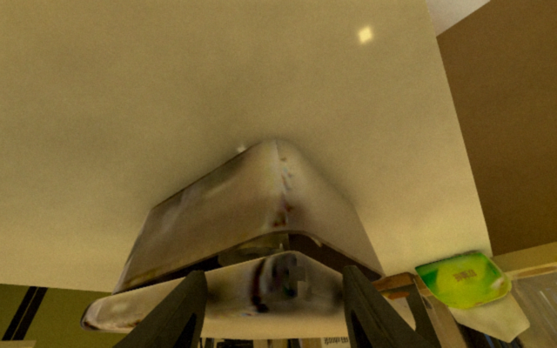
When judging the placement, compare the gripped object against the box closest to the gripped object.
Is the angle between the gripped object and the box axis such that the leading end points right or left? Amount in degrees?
right, 5 degrees
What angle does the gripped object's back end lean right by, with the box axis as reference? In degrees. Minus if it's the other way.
-5
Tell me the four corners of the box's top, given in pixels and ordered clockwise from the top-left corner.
(101, 297), (293, 222), (392, 278), (247, 309)
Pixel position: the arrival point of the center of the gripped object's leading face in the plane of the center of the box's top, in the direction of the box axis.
(259, 286)
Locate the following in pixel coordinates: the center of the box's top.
(259, 287)
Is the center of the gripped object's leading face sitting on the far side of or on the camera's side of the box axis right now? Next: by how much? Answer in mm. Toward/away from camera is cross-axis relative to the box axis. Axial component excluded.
Can't tell exactly from this view: probably between 11 mm to the camera's side and 6 mm to the far side. I'd look again from closer, or from another side.
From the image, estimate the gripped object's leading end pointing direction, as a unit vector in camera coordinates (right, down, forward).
[0.00, -0.79, 0.62]
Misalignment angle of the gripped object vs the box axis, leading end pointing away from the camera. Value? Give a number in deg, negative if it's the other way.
0
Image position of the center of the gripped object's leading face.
(259, 302)
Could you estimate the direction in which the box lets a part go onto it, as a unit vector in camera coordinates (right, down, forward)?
[-0.08, -0.79, 0.61]
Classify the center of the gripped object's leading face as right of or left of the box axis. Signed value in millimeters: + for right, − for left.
0
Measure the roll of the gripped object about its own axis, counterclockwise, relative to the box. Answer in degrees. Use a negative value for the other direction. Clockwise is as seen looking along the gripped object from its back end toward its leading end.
0
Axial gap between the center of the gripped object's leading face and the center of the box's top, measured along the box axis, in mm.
12 mm
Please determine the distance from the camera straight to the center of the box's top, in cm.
22.5 cm
